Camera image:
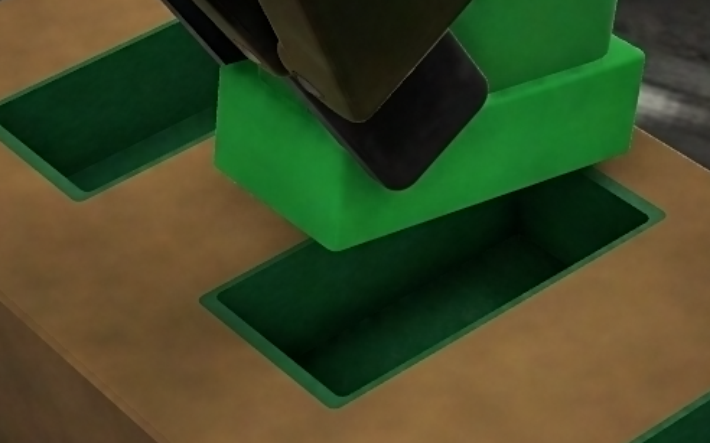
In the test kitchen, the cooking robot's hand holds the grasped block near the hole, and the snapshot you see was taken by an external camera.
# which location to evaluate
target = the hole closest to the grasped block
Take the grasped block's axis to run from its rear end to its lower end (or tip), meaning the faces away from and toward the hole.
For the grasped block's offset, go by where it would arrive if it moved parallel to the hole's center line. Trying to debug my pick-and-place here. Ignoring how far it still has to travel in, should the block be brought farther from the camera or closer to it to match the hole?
Closer
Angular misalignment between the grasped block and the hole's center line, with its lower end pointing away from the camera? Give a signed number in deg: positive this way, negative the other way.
-7
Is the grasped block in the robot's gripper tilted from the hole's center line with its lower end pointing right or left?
Left
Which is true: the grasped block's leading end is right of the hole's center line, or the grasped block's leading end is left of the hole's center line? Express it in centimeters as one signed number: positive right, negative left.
-0.1
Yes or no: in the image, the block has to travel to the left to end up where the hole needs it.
No
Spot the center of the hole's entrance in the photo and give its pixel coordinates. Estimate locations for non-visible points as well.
(435, 256)
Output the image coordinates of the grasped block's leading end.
(425, 157)
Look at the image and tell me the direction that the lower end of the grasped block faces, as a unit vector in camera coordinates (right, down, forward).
[-0.08, 0.86, 0.50]
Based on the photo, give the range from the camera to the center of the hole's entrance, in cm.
37.3 cm
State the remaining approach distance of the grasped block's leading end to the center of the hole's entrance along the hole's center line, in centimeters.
1.0 cm
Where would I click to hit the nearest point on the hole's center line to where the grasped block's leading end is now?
(432, 206)
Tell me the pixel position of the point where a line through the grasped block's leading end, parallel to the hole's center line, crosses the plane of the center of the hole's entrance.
(427, 207)
